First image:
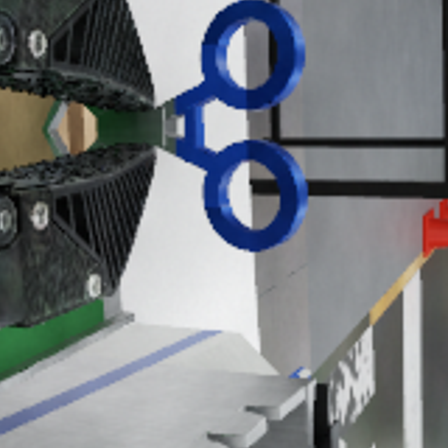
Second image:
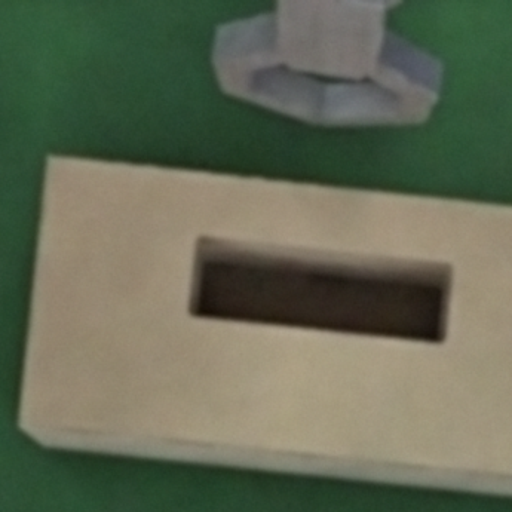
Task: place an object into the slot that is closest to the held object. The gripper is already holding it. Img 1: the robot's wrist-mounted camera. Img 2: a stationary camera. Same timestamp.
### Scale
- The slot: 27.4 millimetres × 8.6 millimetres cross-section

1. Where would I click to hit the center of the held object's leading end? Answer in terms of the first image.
(46, 129)

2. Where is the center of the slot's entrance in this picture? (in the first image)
(75, 120)

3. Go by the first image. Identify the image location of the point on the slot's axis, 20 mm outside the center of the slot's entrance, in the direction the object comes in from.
(129, 119)

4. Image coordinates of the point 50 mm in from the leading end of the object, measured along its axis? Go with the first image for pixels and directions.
(187, 126)

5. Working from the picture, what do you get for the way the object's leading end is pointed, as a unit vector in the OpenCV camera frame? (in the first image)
[-0.94, 0.01, 0.33]

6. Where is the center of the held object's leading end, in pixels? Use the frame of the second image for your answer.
(323, 107)

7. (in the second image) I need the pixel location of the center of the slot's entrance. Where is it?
(321, 289)

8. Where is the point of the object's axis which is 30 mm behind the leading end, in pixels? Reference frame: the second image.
(332, 16)

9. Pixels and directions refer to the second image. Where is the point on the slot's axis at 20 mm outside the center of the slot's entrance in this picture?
(322, 265)

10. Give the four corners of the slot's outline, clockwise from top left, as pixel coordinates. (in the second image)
(195, 234), (454, 263), (446, 344), (187, 316)

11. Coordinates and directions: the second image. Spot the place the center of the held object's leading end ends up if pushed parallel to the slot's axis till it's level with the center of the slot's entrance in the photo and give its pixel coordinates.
(323, 112)

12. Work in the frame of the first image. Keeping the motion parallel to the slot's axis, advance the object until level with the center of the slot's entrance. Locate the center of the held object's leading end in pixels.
(39, 129)

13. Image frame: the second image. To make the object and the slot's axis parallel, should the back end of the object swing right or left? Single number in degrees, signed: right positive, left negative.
-1

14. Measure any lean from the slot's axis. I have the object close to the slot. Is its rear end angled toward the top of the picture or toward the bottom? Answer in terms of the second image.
Top

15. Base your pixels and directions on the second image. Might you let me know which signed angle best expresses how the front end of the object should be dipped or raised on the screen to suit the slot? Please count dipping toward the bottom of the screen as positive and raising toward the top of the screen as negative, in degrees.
-6°

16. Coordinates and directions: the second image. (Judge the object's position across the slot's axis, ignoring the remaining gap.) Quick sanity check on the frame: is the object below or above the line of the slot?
Above

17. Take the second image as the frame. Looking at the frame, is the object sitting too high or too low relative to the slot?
Too high

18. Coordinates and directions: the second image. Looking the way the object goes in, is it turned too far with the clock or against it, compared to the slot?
With it

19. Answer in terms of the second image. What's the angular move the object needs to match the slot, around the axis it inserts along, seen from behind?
3 degrees counterclockwise

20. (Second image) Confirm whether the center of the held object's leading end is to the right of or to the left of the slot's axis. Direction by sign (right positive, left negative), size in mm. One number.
0.2

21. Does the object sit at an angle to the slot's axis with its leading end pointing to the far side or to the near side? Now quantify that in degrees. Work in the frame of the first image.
far side, 6°
